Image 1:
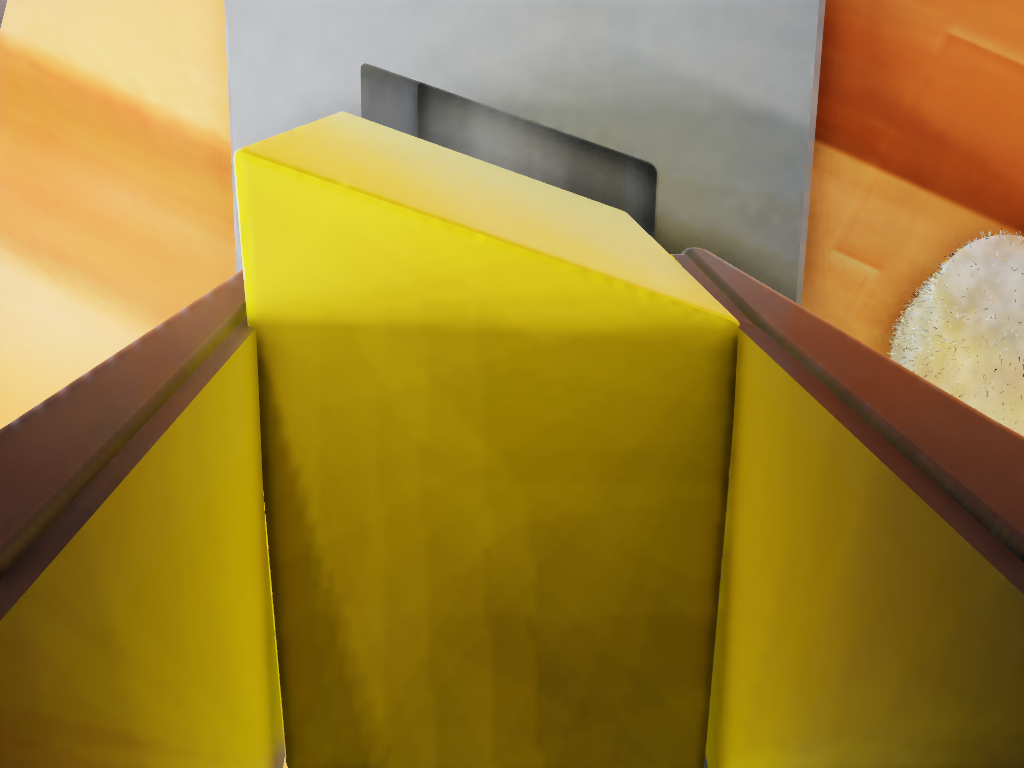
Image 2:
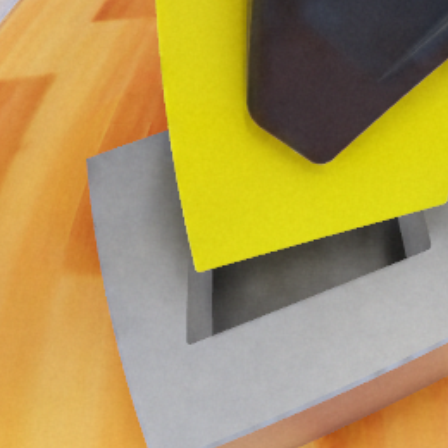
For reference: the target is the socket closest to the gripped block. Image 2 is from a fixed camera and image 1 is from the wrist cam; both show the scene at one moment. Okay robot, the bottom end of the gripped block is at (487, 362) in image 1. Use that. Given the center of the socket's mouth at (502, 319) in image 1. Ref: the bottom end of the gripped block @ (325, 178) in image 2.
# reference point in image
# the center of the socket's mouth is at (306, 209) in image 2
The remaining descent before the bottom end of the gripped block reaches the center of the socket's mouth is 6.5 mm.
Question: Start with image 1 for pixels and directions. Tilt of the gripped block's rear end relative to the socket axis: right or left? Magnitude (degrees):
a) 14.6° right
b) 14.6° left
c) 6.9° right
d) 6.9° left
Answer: a

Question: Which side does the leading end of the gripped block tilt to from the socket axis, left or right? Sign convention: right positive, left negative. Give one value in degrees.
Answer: -14.6
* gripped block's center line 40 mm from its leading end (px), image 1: (497, 565)
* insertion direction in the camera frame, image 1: [0.22, -0.20, 0.96]
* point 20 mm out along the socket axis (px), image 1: (449, 351)

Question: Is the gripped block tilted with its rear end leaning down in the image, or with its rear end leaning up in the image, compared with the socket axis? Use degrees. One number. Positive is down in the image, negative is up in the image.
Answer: +6.9

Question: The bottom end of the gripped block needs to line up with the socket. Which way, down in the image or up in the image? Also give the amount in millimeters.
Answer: up, 3 mm

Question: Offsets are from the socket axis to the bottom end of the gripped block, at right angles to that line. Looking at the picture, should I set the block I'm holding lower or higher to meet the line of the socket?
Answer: higher
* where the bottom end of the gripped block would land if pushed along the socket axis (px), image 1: (502, 351)
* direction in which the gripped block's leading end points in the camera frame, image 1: [-0.04, -0.32, 0.95]
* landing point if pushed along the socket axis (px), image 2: (325, 203)

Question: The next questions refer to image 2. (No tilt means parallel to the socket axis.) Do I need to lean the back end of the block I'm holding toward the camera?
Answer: Yes.

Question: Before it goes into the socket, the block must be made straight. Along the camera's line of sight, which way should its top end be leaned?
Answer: Toward the camera
